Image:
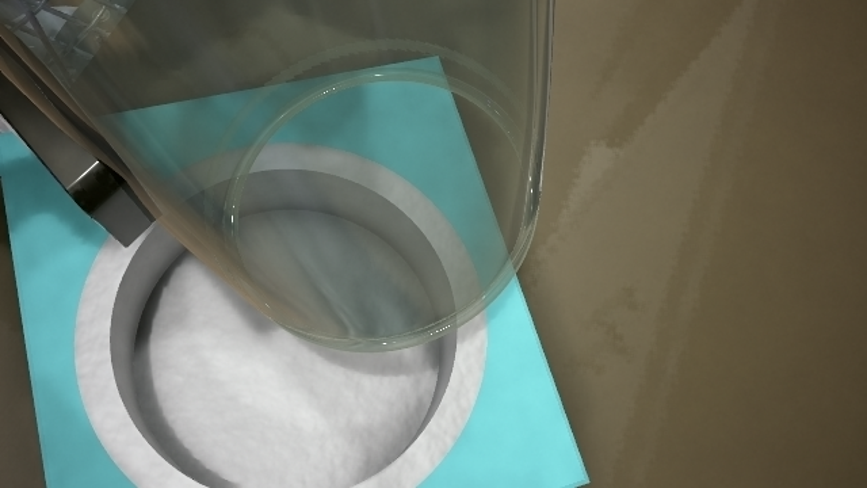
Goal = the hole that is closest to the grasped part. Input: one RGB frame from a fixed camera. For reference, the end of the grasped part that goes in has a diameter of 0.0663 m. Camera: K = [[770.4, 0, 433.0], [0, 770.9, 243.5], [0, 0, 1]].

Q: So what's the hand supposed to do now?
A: Swing the grasped part's upper end 16° right and 3° toward the camera, pivoting on its bottom. Shift the grasped part 15.4 mm left and 22.9 mm toward the camera. Then slide it straight in.
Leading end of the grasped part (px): [380, 202]
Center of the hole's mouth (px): [290, 322]
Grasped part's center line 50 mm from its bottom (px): [316, 41]
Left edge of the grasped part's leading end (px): [229, 203]
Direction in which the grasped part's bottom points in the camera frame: [0.12, 0.42, 0.90]
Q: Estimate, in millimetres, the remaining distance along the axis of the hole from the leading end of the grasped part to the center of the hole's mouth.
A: Hard to tell when looking along the axis: probably 7 to 24 mm. A side view would help.
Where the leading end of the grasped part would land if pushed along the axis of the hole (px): [373, 230]
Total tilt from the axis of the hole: 17°
